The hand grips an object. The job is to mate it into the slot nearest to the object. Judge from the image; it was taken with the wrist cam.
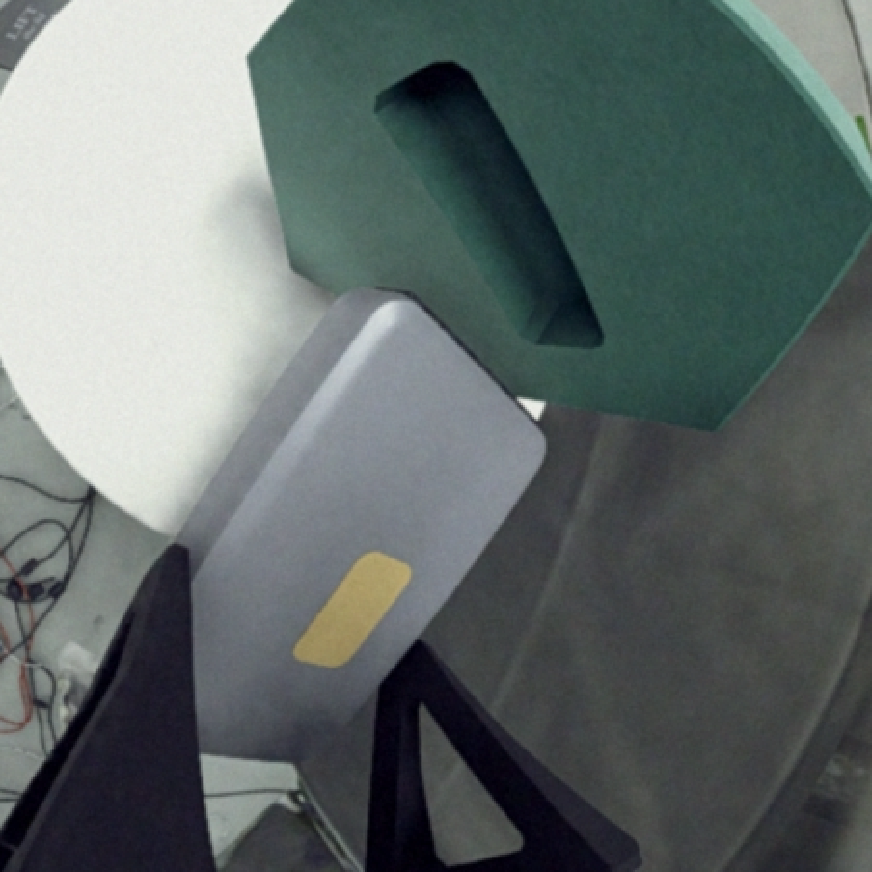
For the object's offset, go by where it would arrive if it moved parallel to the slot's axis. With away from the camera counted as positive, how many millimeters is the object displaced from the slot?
24.0 mm

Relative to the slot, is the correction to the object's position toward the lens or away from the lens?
Toward the lens

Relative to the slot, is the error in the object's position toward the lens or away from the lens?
Away from the lens

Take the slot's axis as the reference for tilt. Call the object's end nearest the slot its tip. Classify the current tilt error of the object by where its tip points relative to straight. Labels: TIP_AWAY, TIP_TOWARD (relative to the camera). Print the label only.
TIP_TOWARD

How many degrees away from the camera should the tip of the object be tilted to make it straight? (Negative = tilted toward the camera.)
13.7°

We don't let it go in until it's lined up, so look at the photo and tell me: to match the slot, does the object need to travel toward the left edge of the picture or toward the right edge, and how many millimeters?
Toward the left edge, 11.4 mm

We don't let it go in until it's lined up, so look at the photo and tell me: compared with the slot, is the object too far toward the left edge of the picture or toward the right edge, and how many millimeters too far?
Toward the right edge, 11.4 mm
